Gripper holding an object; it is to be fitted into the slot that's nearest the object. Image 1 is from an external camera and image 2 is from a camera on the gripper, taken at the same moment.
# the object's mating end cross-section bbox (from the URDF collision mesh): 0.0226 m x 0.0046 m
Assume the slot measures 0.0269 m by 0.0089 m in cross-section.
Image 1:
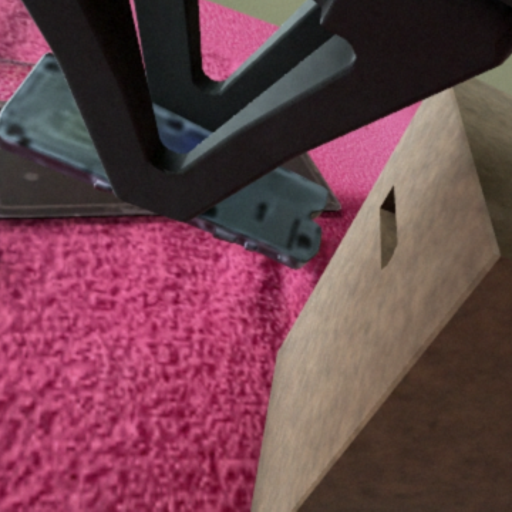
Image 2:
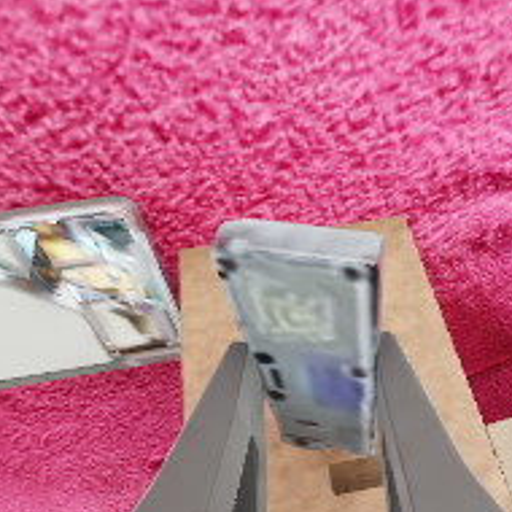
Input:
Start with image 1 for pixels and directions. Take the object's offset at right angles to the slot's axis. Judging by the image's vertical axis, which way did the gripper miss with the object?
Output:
Down
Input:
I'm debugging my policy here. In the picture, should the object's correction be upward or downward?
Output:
Upward
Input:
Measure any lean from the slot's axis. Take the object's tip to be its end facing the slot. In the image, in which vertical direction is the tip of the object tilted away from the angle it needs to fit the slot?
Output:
Down
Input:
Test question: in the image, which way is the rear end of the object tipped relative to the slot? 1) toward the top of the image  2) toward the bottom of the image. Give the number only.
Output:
1
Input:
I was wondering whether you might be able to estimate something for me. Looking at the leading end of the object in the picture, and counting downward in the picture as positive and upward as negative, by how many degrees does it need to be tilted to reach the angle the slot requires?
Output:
-4°
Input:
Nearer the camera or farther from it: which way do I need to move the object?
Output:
Farther from it.
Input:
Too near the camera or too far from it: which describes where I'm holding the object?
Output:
Too near the camera.
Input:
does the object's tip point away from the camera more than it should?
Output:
yes
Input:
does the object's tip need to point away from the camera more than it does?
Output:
no
